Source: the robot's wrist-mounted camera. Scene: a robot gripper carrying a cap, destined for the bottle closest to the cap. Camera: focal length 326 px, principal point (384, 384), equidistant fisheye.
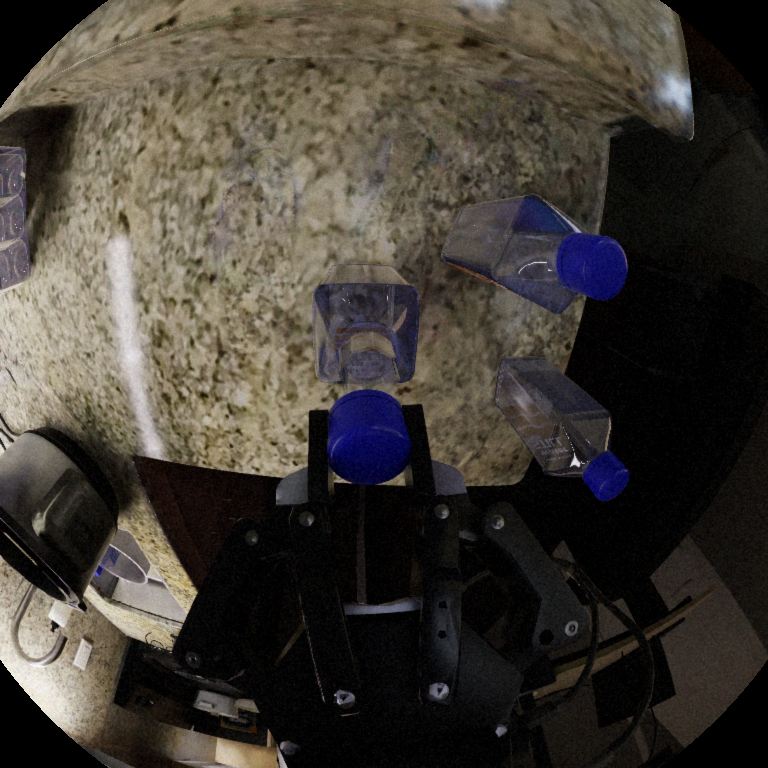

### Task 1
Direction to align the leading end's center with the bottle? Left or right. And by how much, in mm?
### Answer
right, 2.7 mm
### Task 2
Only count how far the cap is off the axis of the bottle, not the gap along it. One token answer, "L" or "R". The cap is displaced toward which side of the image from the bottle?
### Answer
L
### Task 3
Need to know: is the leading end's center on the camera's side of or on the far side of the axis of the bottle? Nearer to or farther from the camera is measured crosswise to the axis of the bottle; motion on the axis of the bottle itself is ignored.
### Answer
far side
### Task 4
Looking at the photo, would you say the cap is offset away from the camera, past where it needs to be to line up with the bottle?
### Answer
Yes
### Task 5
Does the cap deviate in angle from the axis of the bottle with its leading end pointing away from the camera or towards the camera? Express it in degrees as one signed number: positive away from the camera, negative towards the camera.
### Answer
-6
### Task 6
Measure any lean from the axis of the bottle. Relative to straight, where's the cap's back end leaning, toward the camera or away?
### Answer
It's leaning away from the camera.
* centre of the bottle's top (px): (369, 375)
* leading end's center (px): (366, 421)
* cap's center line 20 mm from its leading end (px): (369, 456)
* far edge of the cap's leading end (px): (368, 449)
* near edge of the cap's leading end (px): (363, 389)
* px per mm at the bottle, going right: 2.4
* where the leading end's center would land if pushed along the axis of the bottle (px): (365, 408)
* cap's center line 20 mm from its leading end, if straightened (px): (368, 452)
